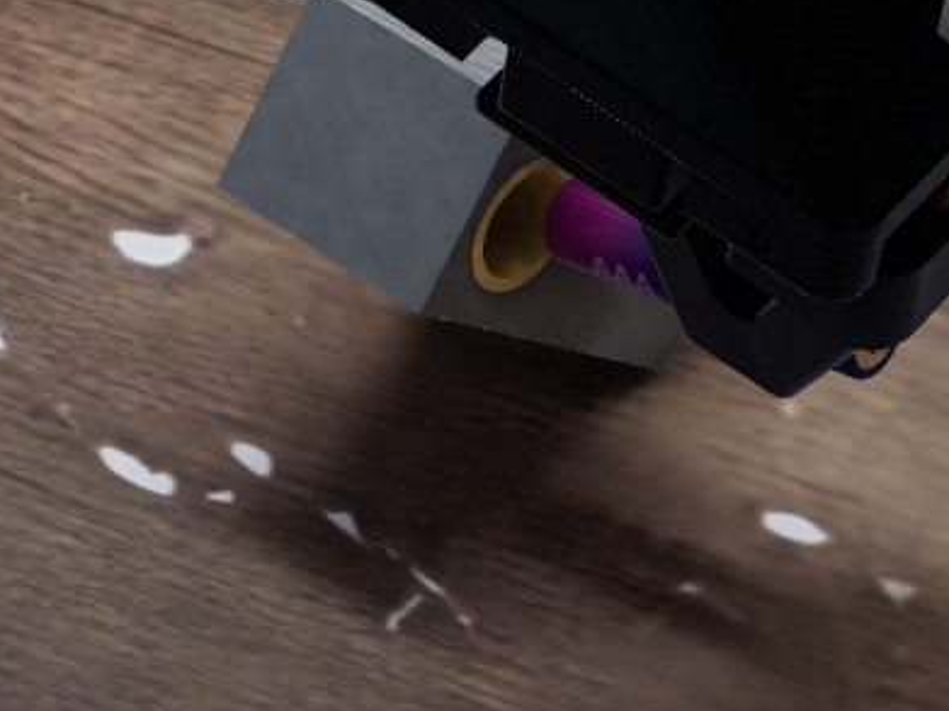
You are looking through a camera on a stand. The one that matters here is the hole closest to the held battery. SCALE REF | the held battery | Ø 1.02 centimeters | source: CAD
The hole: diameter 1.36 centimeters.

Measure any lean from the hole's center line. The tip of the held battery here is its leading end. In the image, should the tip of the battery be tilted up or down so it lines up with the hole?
up
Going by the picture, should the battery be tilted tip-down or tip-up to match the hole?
tip-up
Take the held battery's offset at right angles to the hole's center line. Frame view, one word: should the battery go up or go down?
down
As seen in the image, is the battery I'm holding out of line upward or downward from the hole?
upward
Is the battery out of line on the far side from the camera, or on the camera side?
On the far side from the camera, 5.0 mm.
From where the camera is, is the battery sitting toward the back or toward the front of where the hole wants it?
back
